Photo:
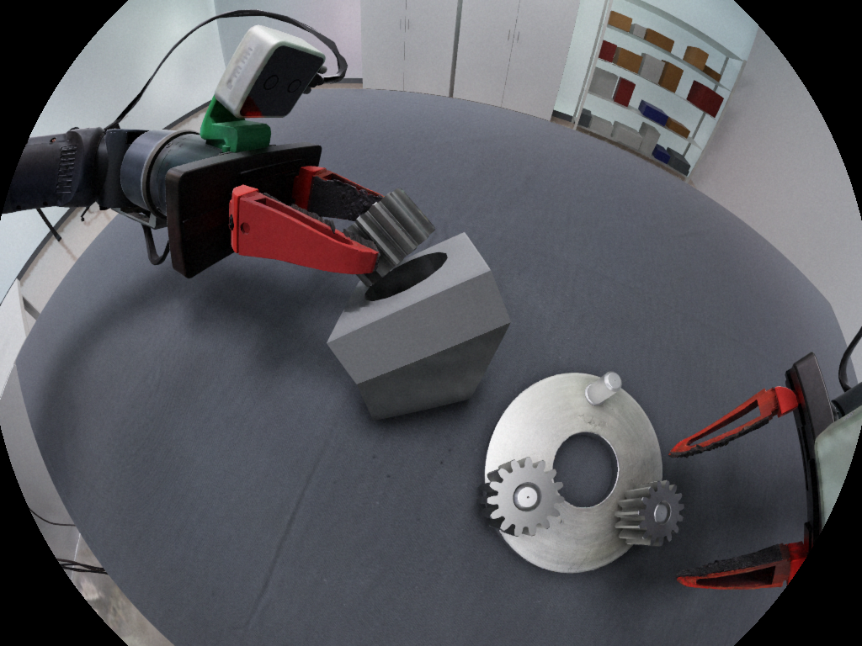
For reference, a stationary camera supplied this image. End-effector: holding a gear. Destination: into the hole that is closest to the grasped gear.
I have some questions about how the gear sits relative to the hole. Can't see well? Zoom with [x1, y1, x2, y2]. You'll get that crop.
[330, 170, 510, 350]
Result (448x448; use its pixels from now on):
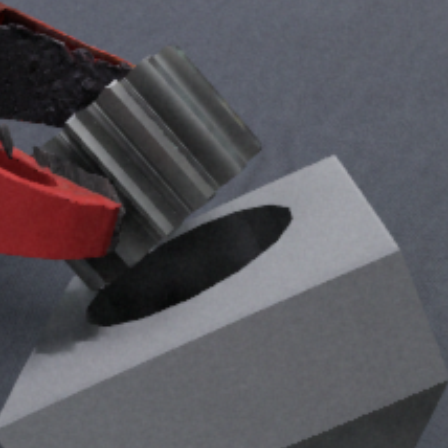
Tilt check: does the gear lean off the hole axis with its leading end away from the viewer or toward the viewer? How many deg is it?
toward, 8°
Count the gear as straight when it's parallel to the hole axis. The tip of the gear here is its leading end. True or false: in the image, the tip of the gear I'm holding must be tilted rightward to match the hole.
False
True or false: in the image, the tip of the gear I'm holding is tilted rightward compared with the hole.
True
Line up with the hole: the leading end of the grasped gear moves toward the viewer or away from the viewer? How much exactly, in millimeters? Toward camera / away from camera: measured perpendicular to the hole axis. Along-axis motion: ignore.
away, 1 mm
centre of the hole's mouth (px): [186, 260]
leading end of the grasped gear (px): [176, 217]
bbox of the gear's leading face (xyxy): [94, 144, 262, 292]
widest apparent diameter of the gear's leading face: 223 px
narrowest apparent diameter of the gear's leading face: 17 px
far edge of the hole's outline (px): [174, 237]
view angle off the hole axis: 75°
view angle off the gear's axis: 86°
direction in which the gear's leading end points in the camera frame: [0.64, 0.71, 0.30]
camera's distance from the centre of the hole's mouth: 14.8 cm
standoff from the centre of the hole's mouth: 9 mm
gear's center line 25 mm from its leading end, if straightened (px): [115, 100]
